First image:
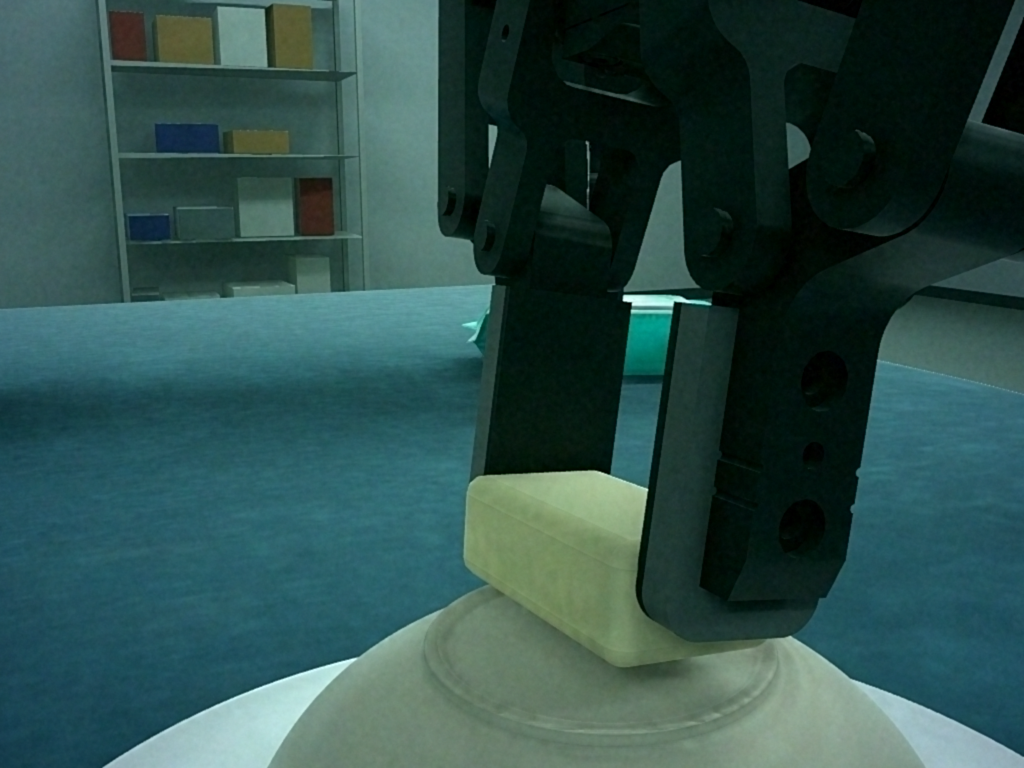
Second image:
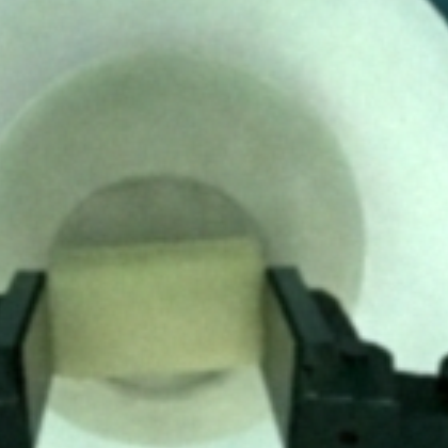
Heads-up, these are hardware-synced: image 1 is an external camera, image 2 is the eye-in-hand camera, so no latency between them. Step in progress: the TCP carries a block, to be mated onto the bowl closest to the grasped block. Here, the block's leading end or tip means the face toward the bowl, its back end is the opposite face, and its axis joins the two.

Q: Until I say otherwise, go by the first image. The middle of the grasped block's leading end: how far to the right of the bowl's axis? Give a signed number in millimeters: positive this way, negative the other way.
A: 0.4
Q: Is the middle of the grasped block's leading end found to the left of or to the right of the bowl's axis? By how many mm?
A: 0.4 mm right
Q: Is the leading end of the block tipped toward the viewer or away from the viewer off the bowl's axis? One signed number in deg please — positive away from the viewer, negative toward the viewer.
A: -6.1
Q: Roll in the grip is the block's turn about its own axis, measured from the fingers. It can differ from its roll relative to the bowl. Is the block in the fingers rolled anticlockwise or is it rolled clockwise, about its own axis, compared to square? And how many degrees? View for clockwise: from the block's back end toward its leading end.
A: 3.0° anticlockwise
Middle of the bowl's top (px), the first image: (599, 642)
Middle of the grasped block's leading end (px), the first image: (602, 607)
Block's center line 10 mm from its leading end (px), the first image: (607, 537)
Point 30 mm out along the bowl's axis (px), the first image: (602, 436)
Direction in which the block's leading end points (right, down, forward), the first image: [-0.06, 0.99, 0.11]
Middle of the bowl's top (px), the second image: (158, 289)
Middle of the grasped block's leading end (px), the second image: (155, 296)
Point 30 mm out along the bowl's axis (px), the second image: (150, 326)
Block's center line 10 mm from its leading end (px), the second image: (156, 312)
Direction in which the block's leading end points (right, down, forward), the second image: [0.02, -0.20, 0.98]
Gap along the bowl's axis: 5.3 mm
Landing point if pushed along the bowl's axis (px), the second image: (156, 290)
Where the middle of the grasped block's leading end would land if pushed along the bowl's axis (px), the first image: (601, 642)
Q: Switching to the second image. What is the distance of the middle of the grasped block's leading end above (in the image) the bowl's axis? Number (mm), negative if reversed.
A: -0.3
